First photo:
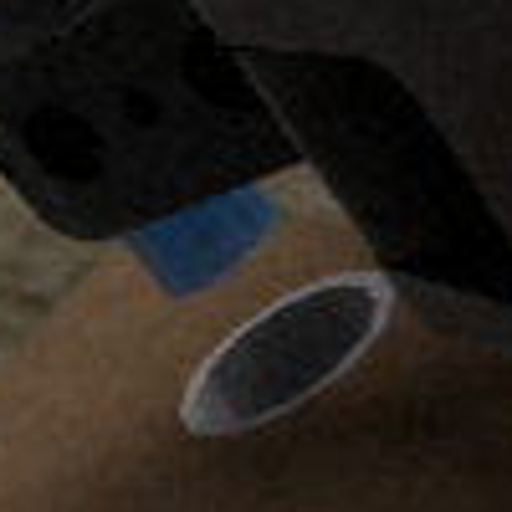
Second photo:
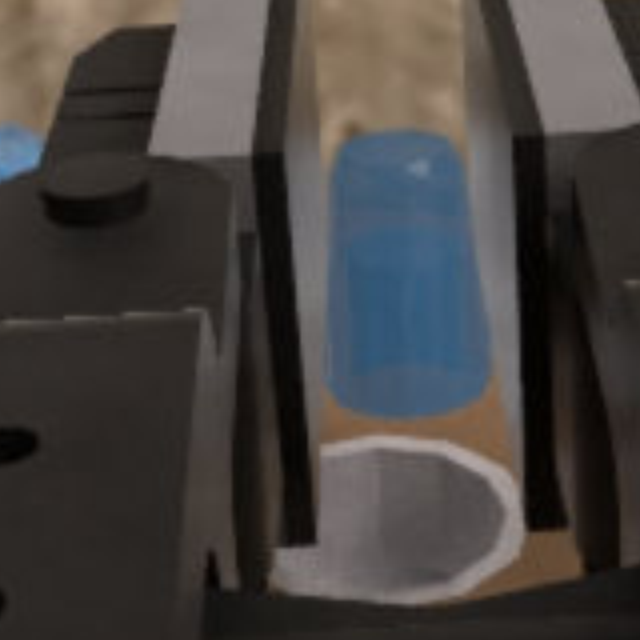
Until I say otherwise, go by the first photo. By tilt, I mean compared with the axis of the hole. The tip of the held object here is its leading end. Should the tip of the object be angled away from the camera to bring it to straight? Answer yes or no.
yes
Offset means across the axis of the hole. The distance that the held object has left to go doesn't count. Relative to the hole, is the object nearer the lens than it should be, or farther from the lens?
Farther
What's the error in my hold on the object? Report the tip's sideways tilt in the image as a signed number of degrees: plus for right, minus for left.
6°
